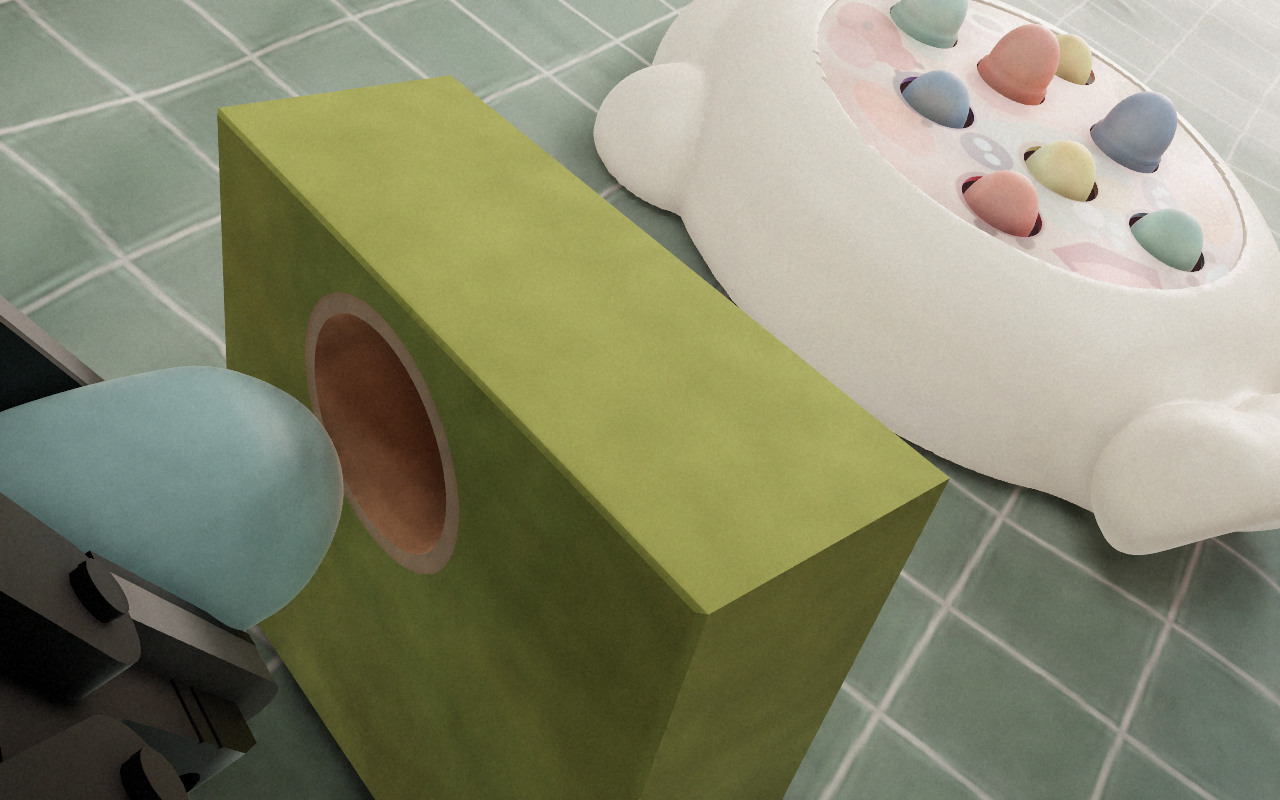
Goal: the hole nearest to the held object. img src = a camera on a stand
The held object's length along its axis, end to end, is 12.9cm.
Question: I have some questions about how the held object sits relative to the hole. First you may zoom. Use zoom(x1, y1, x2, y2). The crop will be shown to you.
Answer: zoom(0, 160, 560, 720)
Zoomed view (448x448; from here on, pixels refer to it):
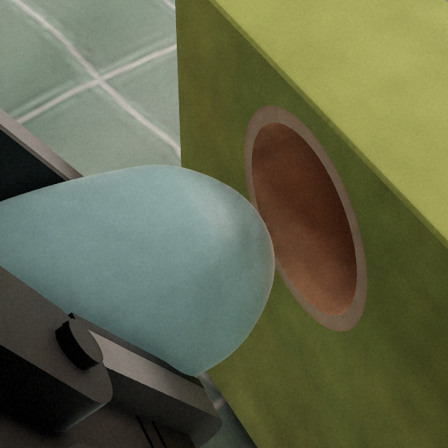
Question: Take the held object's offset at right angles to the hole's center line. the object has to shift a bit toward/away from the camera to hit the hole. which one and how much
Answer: away, 2.6 mm
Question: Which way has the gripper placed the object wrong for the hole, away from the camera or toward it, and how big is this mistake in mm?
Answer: Toward the camera, 2.6 mm.
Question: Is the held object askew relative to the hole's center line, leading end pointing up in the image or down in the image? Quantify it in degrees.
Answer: 1° up
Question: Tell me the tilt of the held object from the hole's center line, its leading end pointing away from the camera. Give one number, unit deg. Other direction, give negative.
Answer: -1
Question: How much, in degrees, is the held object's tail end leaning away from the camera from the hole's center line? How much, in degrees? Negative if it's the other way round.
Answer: 1
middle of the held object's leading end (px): [263, 234]
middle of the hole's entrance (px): [300, 220]
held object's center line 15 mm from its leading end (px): [166, 269]
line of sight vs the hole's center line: 67°
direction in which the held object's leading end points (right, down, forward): [0.76, -0.30, 0.58]
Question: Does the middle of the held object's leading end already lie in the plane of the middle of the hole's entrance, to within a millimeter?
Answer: no
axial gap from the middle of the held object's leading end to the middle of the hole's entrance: 7.4 mm
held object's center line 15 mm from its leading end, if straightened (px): [166, 268]
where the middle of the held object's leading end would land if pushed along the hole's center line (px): [307, 218]
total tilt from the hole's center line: 1°
